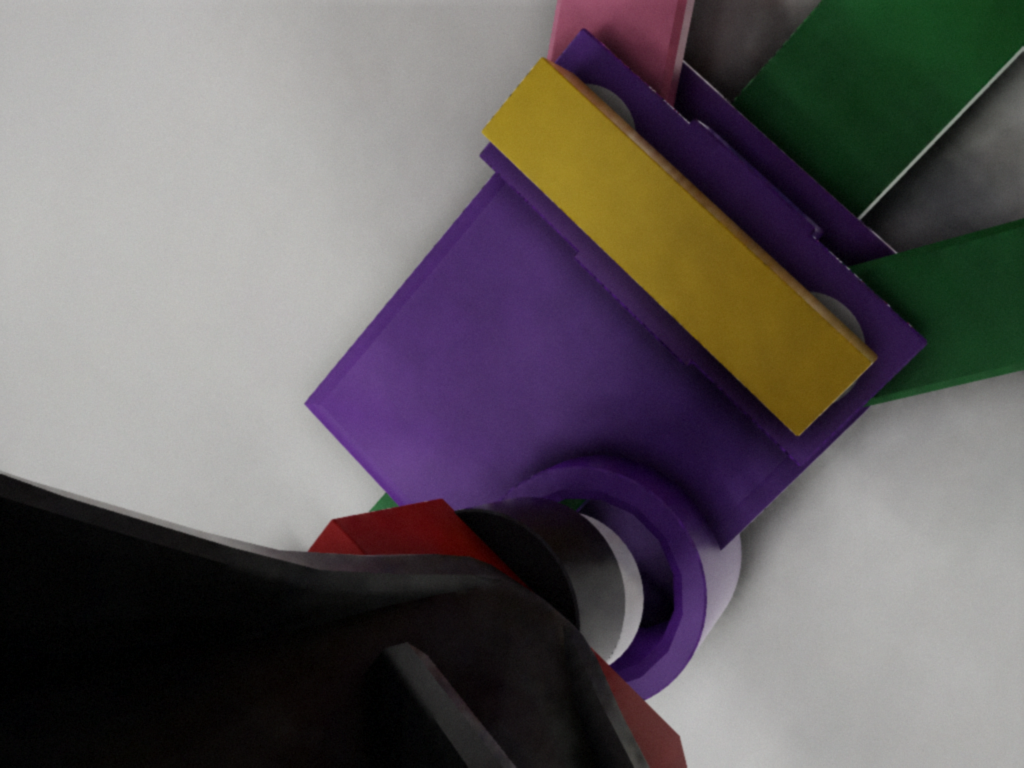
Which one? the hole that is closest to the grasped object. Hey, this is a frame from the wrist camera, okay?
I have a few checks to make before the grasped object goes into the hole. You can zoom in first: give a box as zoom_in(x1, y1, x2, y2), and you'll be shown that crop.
zoom_in(390, 318, 840, 768)
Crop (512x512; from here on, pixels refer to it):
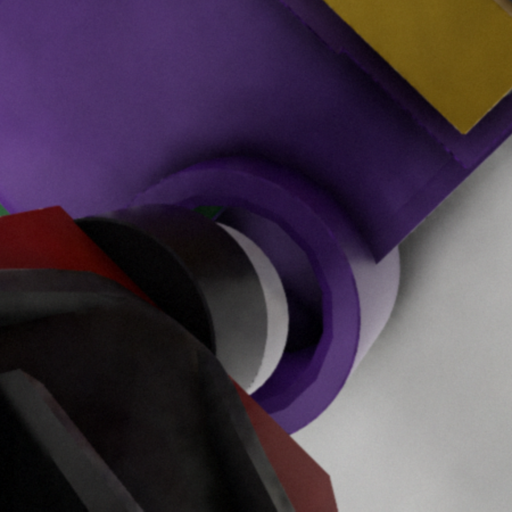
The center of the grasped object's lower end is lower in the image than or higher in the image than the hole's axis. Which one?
higher
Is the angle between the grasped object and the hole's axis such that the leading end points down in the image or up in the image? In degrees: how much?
5 deg down
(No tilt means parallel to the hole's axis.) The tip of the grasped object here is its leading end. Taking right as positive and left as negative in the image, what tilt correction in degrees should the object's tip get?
-3°
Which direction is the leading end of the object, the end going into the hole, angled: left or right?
right
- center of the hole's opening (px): (219, 309)
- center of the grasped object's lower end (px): (205, 310)
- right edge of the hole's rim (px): (329, 319)
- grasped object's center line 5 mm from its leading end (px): (188, 317)
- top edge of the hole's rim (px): (220, 198)
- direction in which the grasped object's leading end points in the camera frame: [0.40, 0.00, 0.92]
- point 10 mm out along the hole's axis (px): (193, 330)
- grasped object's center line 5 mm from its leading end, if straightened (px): (191, 321)
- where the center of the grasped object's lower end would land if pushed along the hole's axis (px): (227, 291)
